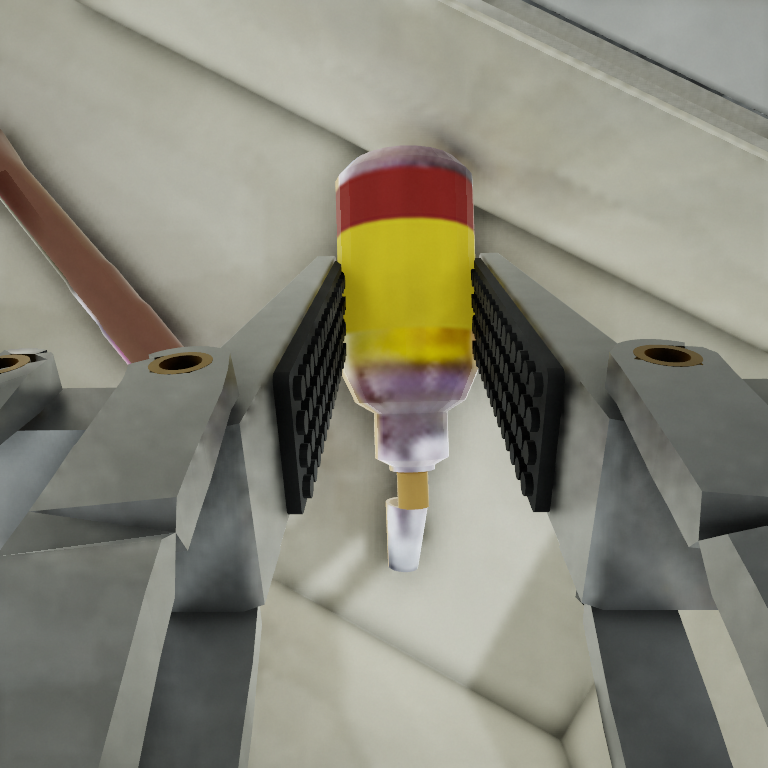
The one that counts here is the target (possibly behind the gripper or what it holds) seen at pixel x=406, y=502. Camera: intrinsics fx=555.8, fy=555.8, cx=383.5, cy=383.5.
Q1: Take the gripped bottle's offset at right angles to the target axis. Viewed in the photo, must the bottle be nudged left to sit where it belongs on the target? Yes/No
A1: Yes

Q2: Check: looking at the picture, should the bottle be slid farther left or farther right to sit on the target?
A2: Farther left

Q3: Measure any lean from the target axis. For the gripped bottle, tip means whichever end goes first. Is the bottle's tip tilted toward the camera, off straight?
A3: Yes.

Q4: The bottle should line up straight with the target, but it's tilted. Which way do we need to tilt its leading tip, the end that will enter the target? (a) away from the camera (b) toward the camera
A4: a

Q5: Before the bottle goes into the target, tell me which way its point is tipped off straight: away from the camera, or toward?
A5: Toward

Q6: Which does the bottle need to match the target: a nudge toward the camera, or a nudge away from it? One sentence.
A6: It needs a nudge away from the camera.

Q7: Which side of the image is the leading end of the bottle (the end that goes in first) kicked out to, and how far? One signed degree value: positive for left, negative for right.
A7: -5°

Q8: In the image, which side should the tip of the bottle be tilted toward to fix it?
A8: Left
